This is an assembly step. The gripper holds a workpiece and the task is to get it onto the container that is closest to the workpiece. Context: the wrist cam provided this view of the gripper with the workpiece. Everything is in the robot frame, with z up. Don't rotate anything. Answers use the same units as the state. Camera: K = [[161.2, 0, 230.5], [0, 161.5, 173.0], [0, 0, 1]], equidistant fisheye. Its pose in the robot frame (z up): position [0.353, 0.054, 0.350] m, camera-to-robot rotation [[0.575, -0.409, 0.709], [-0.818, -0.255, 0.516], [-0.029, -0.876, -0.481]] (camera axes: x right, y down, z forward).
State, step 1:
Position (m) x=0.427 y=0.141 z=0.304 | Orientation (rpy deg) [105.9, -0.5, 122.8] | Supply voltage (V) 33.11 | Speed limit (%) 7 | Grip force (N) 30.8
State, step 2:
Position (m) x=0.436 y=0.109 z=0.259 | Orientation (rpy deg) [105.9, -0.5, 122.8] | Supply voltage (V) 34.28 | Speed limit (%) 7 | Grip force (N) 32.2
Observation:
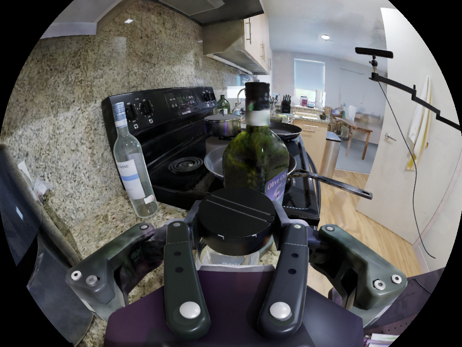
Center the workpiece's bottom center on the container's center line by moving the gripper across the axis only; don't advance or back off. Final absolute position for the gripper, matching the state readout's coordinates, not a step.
x=0.431 y=0.122 z=0.259
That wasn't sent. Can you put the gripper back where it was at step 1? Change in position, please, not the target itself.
x=-0.009 y=0.032 z=0.045
